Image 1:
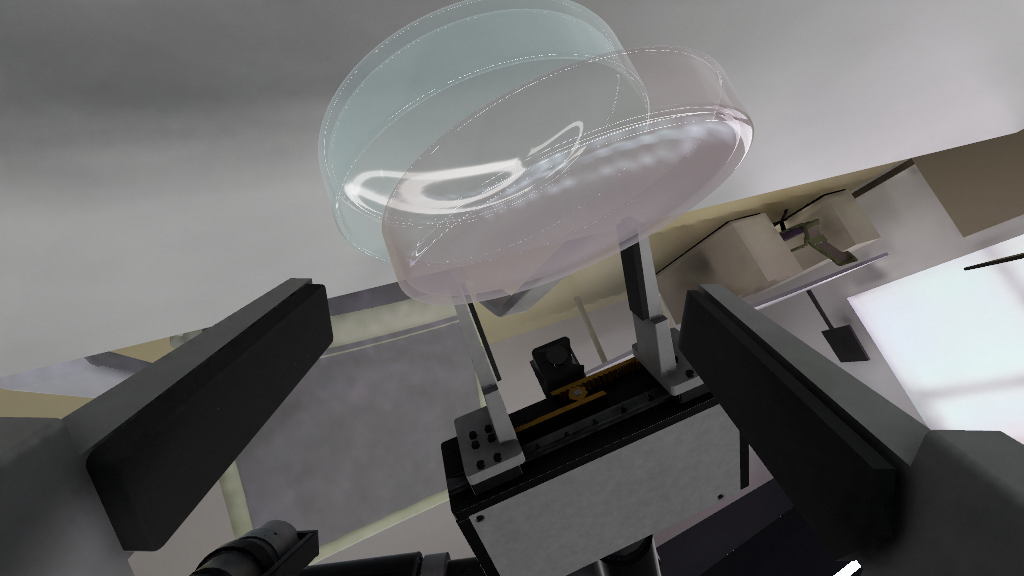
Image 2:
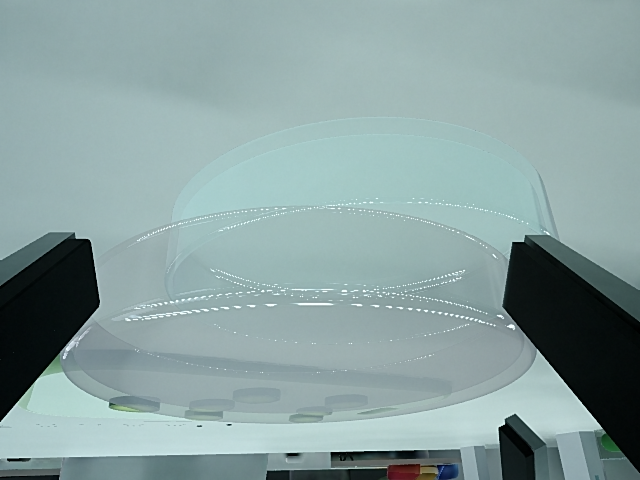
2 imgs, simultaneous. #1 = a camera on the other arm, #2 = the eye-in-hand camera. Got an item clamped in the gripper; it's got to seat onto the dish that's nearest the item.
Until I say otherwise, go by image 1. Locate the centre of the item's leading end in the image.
[552, 188]
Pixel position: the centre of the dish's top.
[500, 190]
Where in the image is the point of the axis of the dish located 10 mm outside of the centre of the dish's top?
[512, 217]
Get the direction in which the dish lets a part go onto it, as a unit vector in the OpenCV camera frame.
[-0.35, -0.89, 0.27]
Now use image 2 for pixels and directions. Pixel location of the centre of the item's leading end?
[302, 319]
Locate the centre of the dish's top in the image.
[360, 297]
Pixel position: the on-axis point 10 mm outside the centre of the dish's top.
[362, 335]
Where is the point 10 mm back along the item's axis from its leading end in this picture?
[303, 357]
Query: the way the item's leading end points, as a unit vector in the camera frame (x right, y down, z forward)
[-0.03, -0.87, 0.50]
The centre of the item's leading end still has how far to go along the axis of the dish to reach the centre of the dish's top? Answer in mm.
5 mm
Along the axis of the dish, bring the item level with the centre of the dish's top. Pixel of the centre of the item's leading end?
[302, 299]
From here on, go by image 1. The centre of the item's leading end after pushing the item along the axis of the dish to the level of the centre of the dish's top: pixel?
[545, 174]
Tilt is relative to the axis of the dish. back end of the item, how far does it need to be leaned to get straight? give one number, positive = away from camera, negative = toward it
-3°
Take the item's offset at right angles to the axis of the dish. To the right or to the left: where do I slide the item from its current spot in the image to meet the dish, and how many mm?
To the left, 15 mm
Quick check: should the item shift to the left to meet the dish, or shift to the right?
It should shift to the left.
